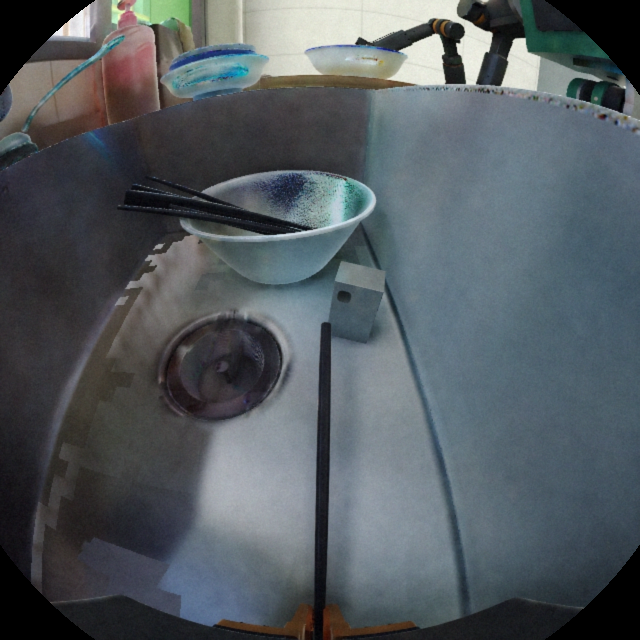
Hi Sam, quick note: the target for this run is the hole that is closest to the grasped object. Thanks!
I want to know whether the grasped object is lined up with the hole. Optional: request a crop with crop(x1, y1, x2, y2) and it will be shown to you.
crop(280, 270, 390, 380)
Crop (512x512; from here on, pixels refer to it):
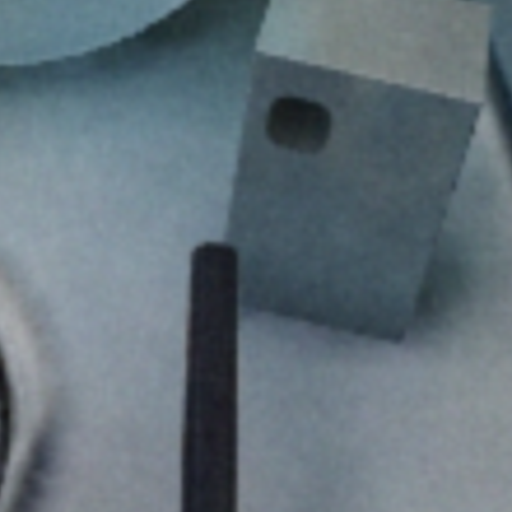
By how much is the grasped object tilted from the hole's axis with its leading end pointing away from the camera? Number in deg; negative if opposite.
-6
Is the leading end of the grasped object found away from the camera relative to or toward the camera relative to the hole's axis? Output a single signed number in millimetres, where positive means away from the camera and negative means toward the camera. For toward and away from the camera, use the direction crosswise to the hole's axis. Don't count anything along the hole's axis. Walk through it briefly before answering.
Leading end at (213, 254), hole at (298, 125)
Gap along the axis ≈ 27.3 mm
Pushed straight in, it lands at (250, 136)
Its miss has a component of 24.0 px away from the camera
Scale that way ≈ 4.66 px/mm
Offset = 24.0 / 4.66 = 5.2 mm
=> 5.2
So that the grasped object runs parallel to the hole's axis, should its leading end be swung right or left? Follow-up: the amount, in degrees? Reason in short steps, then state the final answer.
Leading end at (213, 254)
30 mm back along its center line: (211, 436)
If it were straight, that would be at (163, 415)
The difference has a component of 51.5 px right
At about 7.53 px/mm, that's 51.5 / 7.53 = 6.8 mm
Its tail end leans asin(6.8 / 30) = 13° that way, so its leading end points left
=> 13° right
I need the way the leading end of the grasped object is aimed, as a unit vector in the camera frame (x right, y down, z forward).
[0.02, -0.80, 0.60]
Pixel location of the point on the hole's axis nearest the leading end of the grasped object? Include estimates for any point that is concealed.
(266, 245)
